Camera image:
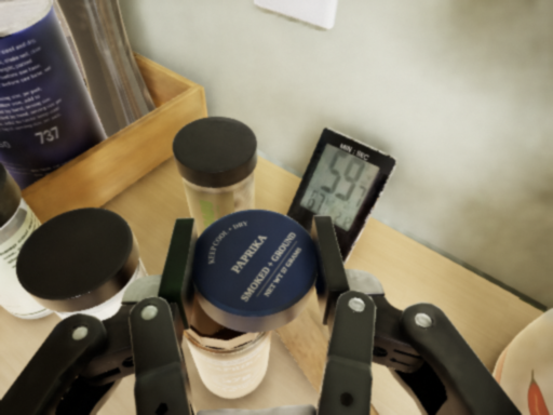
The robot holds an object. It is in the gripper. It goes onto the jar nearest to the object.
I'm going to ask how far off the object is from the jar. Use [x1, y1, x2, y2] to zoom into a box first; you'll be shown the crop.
[170, 165, 420, 415]
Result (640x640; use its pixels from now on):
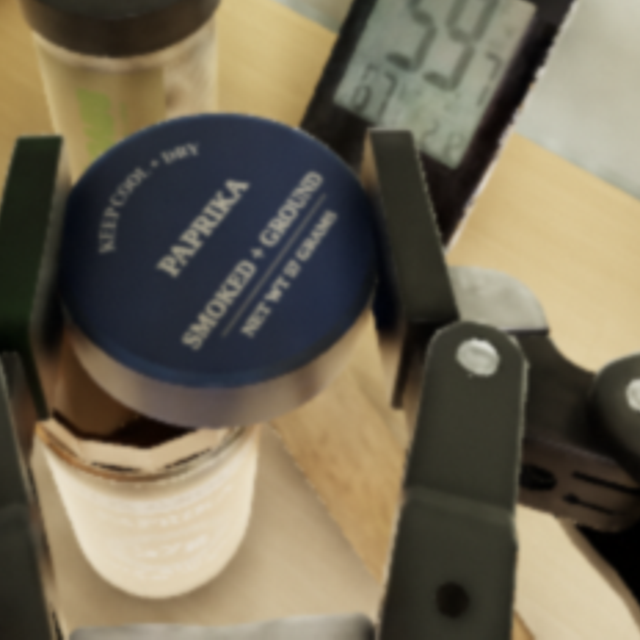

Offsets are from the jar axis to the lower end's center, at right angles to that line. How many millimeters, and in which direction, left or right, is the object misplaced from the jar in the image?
13.0 mm, right

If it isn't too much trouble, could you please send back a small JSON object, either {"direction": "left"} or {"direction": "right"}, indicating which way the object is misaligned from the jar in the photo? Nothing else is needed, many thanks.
{"direction": "right"}

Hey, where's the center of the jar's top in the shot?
[142, 320]

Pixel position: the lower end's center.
[218, 279]

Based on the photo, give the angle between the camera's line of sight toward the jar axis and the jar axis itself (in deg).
27 degrees

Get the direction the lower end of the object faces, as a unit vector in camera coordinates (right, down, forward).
[-0.03, 0.67, 0.74]

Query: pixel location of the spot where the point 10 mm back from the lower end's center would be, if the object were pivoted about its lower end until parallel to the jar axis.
[218, 247]

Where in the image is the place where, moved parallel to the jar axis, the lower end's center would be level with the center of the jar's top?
[218, 317]
